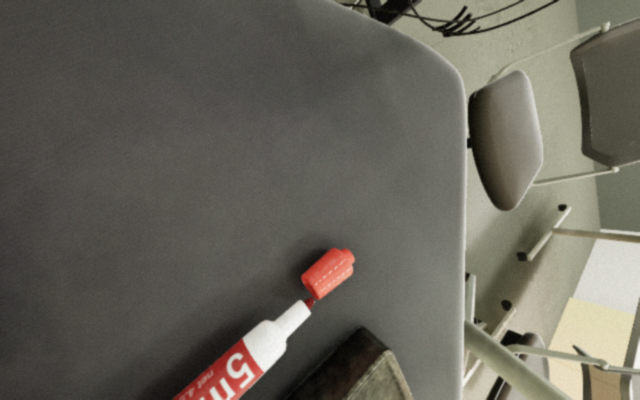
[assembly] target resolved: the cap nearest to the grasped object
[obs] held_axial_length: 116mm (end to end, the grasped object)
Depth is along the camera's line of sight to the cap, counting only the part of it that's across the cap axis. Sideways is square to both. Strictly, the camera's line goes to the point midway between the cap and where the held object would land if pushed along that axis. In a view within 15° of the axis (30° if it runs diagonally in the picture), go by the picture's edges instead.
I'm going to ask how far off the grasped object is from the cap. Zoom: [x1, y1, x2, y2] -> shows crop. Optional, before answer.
[260, 250, 360, 350]
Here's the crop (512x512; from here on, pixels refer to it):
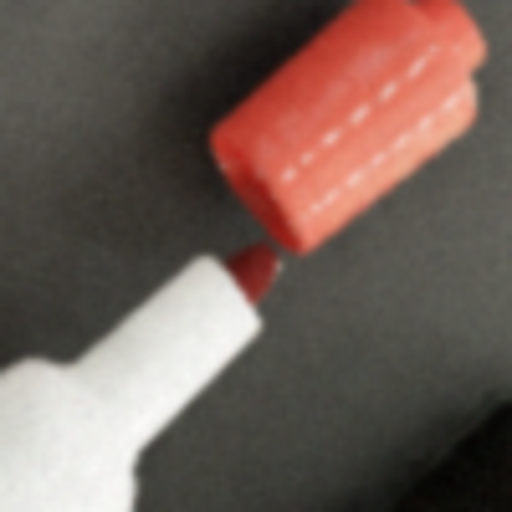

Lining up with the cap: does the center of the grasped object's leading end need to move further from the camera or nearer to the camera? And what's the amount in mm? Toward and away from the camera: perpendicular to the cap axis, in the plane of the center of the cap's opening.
Hard to tell from this view: probably between 5.0 mm nearer and 6.0 mm further. I'd look again from closer, or from another side.

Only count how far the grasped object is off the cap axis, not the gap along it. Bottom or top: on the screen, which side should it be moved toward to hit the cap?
top

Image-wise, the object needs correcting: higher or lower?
Higher

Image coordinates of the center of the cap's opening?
(255, 194)

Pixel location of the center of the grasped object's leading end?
(272, 252)

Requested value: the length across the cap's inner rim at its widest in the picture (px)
134

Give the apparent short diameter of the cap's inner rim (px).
28

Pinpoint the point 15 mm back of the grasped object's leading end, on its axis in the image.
(152, 364)

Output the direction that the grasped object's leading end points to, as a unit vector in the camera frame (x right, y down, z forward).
[0.74, -0.53, 0.40]

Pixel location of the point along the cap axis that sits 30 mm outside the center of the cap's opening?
(6, 404)

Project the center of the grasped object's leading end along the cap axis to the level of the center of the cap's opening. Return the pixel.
(294, 233)
